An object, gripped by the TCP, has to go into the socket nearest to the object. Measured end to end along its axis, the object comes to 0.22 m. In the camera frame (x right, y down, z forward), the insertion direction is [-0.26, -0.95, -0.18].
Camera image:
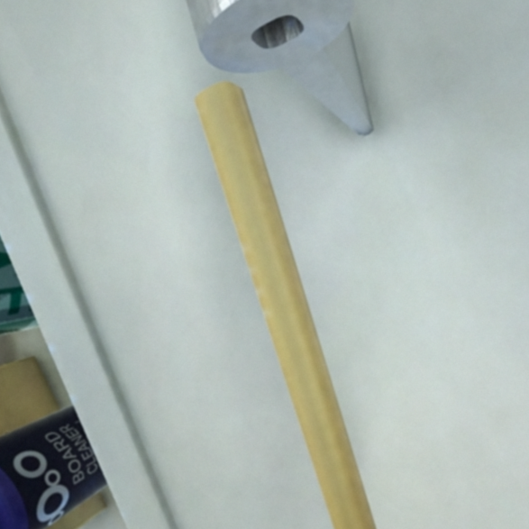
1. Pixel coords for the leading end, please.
[218, 93]

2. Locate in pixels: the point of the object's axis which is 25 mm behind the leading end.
[284, 304]

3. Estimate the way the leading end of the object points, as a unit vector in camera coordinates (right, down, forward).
[-0.30, -0.94, -0.15]

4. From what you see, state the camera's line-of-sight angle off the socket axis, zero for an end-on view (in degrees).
65

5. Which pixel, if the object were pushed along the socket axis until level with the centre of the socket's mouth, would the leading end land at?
[202, 36]

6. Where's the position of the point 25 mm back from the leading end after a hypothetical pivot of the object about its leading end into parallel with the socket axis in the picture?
[277, 305]

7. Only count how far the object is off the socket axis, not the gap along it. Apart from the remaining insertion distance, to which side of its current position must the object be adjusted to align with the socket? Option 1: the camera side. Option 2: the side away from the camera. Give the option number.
2

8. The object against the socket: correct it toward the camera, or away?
away

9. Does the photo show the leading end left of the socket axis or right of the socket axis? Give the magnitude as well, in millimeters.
8.5 mm left

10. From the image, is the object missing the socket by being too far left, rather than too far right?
Yes

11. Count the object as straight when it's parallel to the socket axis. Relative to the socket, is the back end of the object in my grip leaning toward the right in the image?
Yes

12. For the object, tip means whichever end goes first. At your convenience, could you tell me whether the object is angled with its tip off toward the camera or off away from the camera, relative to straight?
Away

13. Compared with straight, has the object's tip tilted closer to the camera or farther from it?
Farther from the camera.
